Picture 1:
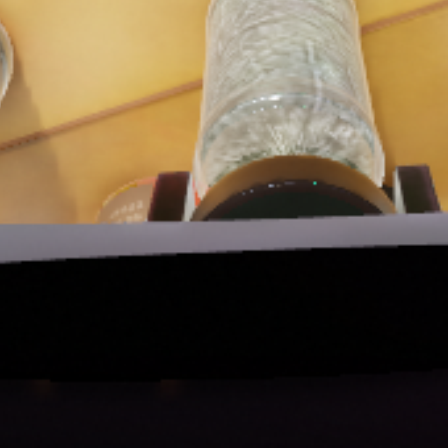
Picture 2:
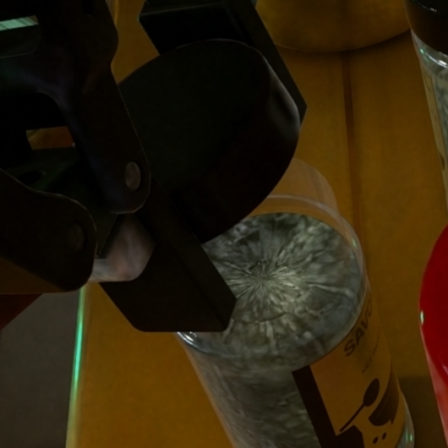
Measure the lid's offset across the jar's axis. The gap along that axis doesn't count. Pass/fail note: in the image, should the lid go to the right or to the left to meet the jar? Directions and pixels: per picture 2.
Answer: To the right
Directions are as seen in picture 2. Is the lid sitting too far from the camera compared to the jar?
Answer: Yes
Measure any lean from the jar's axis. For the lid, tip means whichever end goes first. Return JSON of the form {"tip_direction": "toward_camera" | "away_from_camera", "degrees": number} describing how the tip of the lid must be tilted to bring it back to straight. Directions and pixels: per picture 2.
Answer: {"tip_direction": "away_from_camera", "degrees": 7}
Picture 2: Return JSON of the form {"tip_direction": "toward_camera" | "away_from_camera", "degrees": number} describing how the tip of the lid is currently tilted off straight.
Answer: {"tip_direction": "toward_camera", "degrees": 7}
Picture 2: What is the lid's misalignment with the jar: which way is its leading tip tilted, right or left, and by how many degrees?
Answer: Right, 12 degrees
